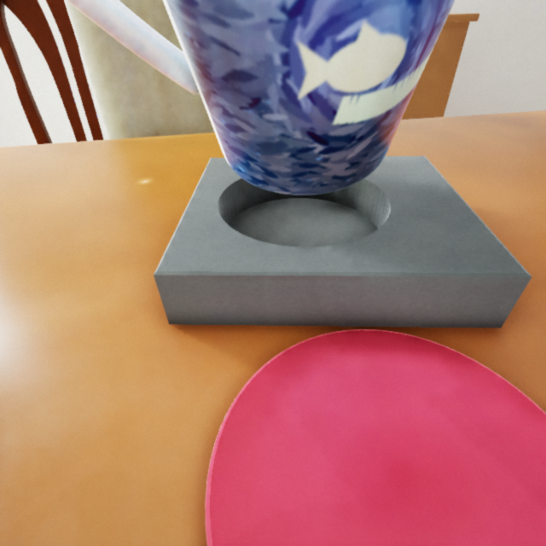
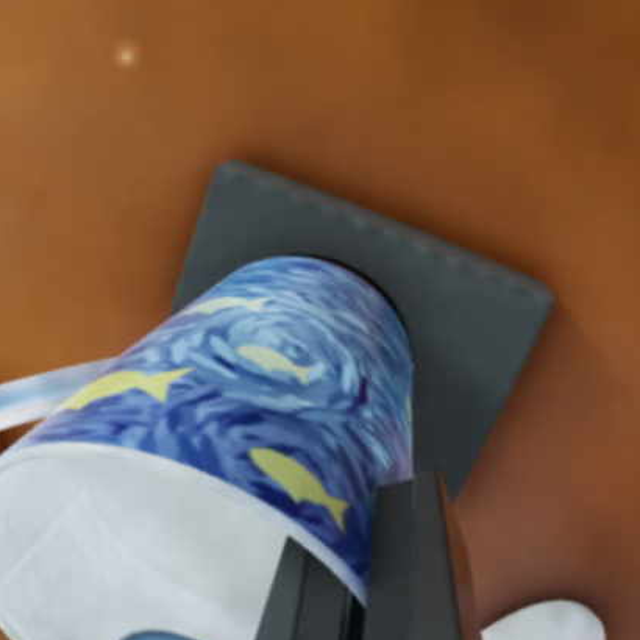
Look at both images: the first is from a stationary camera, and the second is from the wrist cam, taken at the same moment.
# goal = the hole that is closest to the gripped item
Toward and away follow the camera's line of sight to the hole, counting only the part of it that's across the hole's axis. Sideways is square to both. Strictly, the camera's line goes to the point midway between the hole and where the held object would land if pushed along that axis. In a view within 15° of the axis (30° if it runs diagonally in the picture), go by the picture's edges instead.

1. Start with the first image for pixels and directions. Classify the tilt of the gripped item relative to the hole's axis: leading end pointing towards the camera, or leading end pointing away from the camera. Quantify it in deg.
14 degrees away
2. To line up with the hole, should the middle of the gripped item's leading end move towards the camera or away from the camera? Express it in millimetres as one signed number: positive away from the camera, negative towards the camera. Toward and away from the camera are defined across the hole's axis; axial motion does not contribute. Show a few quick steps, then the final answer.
The first image: leading end at [303, 145], hole at [302, 198]
The second image: leading end at [305, 351], hole at [304, 360]
Let g be the gap along the axis, d the offset away from the first image's camera, and s the offset to the right in the first image
s ≈ -0.5 mm
In the first image it looks 21.3 mm out along the axis: 0.89 g + 0.45 d = 21.3
In the second image it looks -2.6 mm out along the axis: 0.37 g - 0.93 d - 0.03 s = -2.6
Solving: g = 18.7 mm, d = 10.3 mm
Final answer: -10.3
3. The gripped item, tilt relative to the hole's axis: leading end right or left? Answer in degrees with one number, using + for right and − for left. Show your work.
Leading end at [303, 145]
30 mm back along its center line: [305, 64]
If it were straight, that would be at [306, 58]
The difference has a component of 1.1 px left
At about 2.93 px/mm, that's 1.1 / 2.93 = 0.4 mm
Its rear end leans asin(0.4 / 30) = 1° that way, so its leading end points right
Final answer: 1
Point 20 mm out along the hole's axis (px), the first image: [304, 150]
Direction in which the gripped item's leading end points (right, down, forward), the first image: [0.05, 0.59, 0.80]
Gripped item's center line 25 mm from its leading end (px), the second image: [281, 398]
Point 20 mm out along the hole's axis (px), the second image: [293, 382]
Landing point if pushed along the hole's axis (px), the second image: [315, 332]
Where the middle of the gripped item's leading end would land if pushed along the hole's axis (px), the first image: [301, 188]
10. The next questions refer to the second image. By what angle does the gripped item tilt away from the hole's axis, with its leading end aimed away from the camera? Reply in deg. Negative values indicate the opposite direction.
-14
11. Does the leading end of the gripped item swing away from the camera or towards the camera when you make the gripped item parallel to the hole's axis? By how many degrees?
14 degrees away
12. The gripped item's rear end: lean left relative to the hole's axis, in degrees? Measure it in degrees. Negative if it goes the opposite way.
0
